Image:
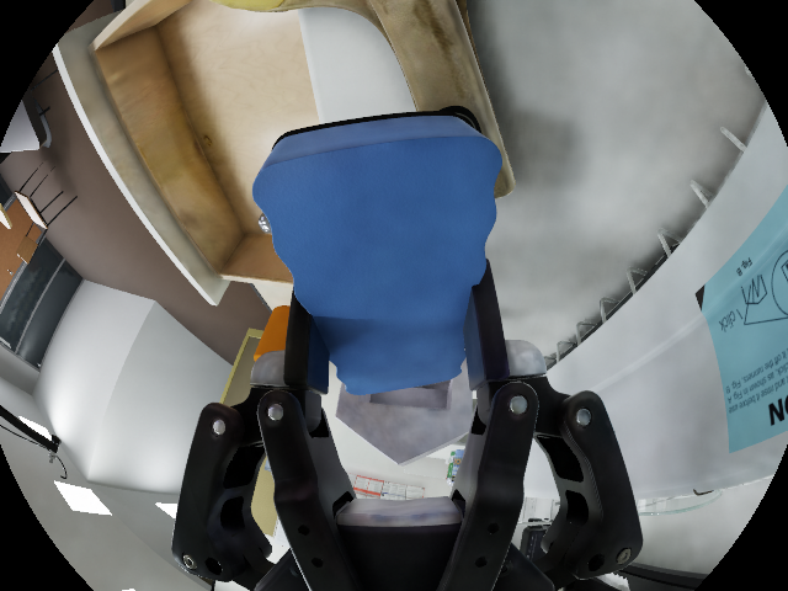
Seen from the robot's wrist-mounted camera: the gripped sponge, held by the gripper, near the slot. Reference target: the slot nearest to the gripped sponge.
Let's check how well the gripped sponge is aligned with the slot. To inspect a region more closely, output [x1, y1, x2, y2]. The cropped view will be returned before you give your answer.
[240, 70, 710, 540]
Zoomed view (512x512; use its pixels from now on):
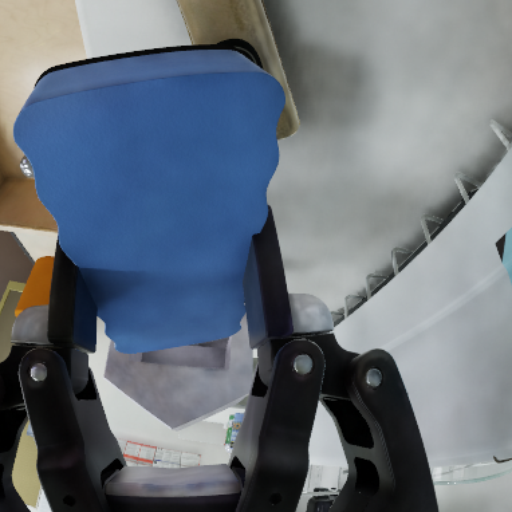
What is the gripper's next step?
Swing the gripped sponge's rear end 7 degrees nearer to the camera, pivoting on its leading end. Turn it 16 degrees clockwise, as seen from its rear end. Then push it straight in.
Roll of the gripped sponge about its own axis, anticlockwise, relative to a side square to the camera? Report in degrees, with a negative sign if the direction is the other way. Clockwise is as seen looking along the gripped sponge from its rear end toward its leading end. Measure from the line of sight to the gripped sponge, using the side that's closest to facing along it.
3
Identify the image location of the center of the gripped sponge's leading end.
(176, 325)
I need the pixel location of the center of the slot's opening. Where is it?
(180, 346)
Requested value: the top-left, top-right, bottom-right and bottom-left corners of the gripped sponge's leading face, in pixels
(122, 312), (222, 295), (234, 336), (126, 355)
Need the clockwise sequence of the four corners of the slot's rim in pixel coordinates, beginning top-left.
(134, 322), (231, 329), (229, 369), (128, 360)
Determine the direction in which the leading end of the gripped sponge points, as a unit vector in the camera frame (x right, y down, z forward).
[0.08, 0.66, 0.75]
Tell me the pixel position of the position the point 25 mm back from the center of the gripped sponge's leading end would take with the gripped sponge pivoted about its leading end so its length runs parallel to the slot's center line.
(172, 301)
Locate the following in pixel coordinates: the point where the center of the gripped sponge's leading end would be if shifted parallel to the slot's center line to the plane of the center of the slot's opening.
(180, 346)
